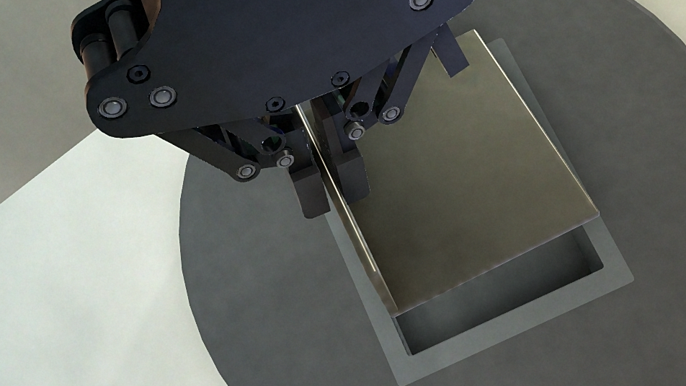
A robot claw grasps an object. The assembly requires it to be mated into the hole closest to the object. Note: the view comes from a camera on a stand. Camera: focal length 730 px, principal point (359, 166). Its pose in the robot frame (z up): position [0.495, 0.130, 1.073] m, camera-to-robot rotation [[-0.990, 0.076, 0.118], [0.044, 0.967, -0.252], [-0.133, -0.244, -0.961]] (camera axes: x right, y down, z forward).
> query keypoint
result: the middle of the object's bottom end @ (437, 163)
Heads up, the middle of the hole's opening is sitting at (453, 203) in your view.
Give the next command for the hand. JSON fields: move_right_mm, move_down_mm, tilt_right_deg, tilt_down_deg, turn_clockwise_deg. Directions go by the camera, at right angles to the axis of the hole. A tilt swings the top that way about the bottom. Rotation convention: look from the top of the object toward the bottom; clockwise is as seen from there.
{"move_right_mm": 4.7, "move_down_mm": 7.9, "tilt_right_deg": 3, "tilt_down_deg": 12, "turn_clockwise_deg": 2}

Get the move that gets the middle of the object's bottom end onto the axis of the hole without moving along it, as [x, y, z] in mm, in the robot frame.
[-4.4, 8.1, 0.0]

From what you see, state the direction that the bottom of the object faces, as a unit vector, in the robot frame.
[-0.05, 0.22, -0.98]

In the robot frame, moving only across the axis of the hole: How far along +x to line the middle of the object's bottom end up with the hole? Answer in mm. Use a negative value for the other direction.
-4
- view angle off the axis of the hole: 11°
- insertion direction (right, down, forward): [0.13, 0.24, 0.96]
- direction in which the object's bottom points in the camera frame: [0.19, 0.44, 0.88]

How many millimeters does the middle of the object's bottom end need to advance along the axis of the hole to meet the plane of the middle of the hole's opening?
Can't tell exactly when looking along the axis: roughly 21 to 49 mm. A side view would help.
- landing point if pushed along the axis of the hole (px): (439, 182)
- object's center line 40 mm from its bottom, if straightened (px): (432, 127)
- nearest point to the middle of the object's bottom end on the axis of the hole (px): (452, 186)
